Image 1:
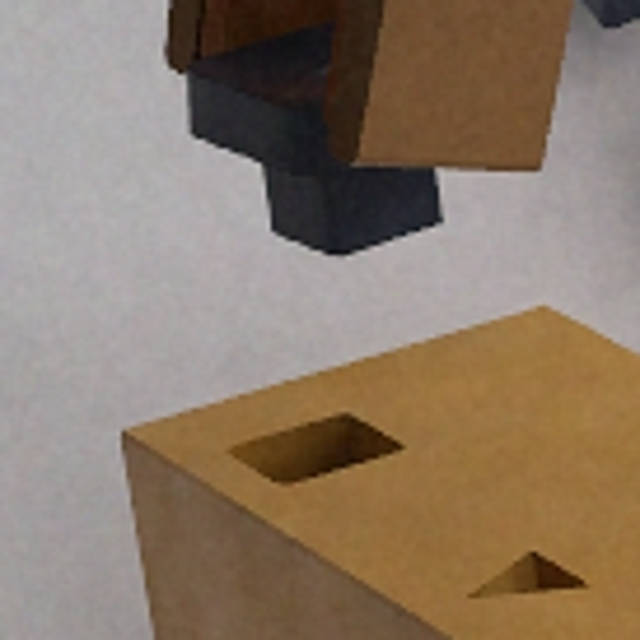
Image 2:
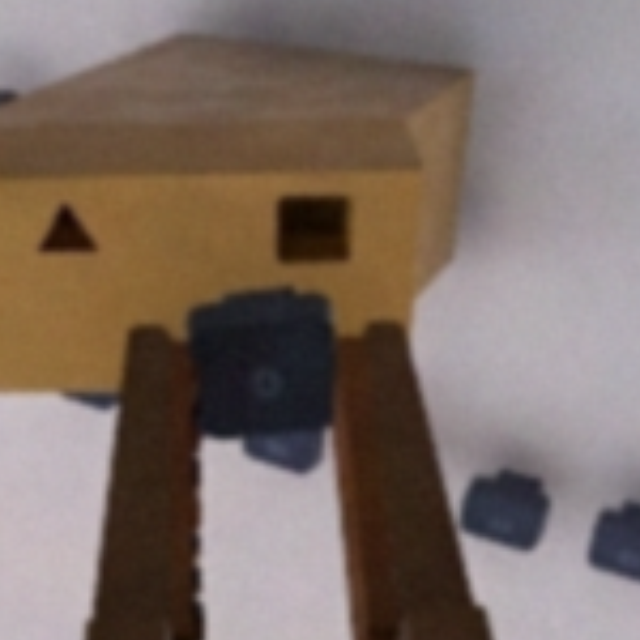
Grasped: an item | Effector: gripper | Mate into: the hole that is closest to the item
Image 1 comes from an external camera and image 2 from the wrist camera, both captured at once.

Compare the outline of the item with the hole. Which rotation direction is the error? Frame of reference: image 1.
Counterclockwise
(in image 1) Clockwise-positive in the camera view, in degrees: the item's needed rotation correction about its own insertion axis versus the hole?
6°
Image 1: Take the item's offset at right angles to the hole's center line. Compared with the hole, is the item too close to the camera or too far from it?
Too close
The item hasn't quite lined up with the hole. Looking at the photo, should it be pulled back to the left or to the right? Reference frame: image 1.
It should be pulled back to the left.
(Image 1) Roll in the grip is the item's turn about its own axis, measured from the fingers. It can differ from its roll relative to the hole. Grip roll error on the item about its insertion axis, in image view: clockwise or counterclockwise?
counterclockwise
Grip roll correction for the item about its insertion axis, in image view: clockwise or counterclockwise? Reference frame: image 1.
clockwise
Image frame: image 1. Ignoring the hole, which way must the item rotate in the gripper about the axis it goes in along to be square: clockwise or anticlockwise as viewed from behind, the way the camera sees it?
clockwise
